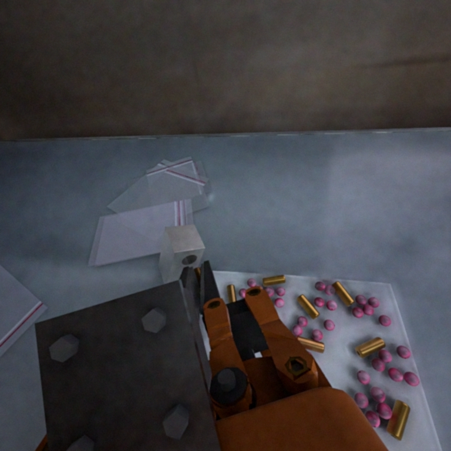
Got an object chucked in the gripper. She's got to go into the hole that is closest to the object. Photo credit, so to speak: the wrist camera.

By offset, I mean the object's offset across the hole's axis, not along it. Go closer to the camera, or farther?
Closer.
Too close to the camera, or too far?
Too far.
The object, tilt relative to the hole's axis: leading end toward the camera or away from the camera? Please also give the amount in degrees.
Unclear from this view: somewhere between 21 deg toward and 10 deg away. I'd look again from closer, or from another side.
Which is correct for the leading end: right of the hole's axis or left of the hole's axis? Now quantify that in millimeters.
Right, 2.3 mm
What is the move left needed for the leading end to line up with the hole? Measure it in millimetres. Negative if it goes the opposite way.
2.3
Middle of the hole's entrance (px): [189, 260]
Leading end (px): [196, 269]
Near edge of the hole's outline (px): [187, 255]
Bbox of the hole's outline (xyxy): [181, 254, 197, 264]
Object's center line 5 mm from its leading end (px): [198, 274]
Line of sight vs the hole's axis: 58 deg
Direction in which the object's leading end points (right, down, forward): [-0.40, -0.71, 0.58]
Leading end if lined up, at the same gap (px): [191, 265]
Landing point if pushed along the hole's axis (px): [193, 263]
